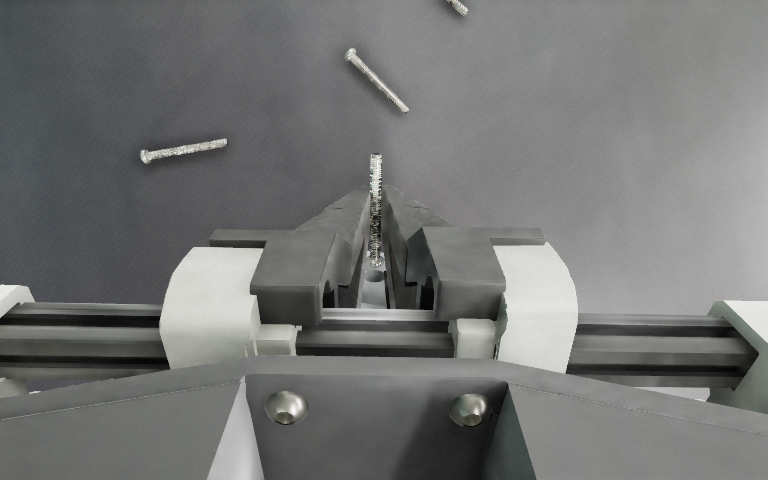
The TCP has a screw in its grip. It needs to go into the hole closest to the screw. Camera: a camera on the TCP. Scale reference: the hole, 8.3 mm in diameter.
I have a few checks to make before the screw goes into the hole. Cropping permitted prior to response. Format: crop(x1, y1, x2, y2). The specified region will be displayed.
crop(330, 170, 460, 300)
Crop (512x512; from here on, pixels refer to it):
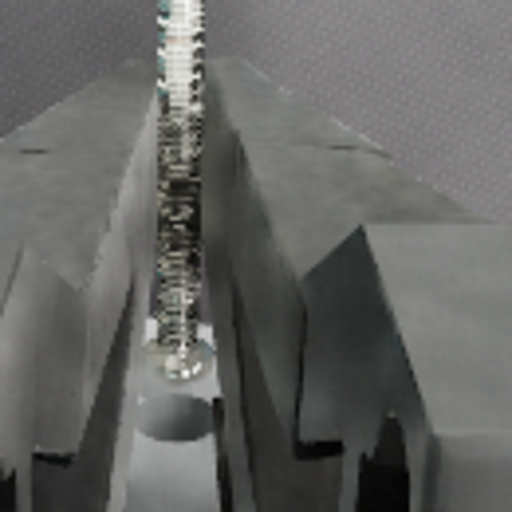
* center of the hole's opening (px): (175, 417)
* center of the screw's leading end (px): (177, 375)
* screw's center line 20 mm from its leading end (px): (179, 182)
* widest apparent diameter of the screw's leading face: 73 px
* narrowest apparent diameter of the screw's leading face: 37 px
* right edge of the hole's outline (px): (220, 418)
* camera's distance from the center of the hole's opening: 16.0 cm
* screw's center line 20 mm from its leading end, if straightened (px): (178, 184)
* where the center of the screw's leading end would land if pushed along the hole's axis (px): (176, 395)

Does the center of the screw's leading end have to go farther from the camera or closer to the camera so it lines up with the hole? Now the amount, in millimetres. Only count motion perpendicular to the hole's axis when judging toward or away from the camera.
4.0 mm closer

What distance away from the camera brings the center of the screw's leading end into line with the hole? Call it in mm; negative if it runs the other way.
-4.0
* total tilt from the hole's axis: 1°
